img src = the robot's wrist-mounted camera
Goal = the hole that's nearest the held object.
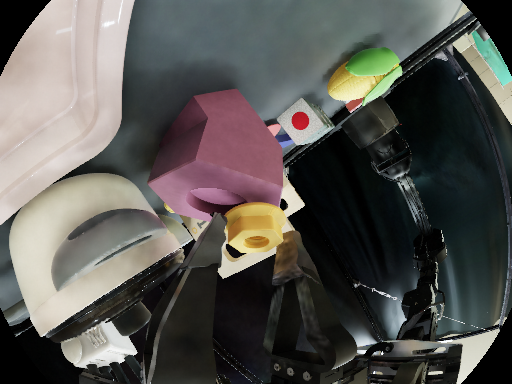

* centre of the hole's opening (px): (216, 203)
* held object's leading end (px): (254, 221)
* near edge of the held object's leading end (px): (258, 201)
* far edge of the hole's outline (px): (218, 215)
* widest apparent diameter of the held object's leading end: 63 px
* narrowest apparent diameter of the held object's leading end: 35 px
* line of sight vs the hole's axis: 66 degrees
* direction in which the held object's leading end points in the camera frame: [-0.08, -0.74, 0.67]
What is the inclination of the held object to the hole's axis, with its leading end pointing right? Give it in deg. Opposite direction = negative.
-5
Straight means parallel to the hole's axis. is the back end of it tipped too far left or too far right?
right
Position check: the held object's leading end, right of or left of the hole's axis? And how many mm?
right, 22 mm
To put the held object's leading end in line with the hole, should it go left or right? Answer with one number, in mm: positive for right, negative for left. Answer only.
-22
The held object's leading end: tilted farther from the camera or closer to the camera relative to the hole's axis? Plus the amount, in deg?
farther, 15 degrees
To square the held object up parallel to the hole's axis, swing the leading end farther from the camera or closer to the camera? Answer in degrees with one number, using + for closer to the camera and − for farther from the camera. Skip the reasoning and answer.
+15
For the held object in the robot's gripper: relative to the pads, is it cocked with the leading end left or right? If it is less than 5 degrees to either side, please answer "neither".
neither
